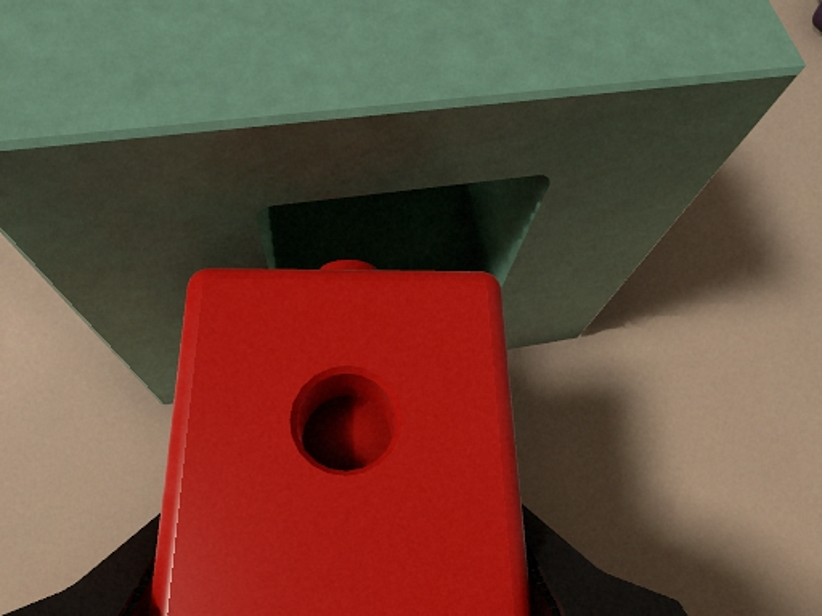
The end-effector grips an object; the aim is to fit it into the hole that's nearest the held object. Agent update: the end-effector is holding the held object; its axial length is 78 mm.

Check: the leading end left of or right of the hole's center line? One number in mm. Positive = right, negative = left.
-7.2
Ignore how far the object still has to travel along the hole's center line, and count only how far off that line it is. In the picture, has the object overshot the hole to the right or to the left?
It has overshot to the left.
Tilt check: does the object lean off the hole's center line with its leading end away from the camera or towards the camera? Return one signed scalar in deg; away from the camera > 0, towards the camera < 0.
0
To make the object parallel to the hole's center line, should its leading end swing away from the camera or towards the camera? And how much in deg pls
0°
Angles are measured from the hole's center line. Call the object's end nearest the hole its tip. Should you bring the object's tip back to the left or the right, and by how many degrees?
The left, 9°
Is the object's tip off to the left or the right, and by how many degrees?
The right, 9°
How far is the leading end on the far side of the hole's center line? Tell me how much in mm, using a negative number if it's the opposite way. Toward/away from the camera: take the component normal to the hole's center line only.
-3.5
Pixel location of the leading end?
[348, 268]
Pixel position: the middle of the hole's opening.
[399, 263]
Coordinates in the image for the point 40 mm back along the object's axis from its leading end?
[346, 577]
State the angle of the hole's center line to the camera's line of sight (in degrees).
63°
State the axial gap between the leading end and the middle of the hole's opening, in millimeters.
1.1 mm
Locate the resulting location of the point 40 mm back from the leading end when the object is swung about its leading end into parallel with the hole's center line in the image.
[402, 570]
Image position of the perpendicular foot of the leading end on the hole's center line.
[400, 269]
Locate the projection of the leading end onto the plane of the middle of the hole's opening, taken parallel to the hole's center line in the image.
[347, 261]
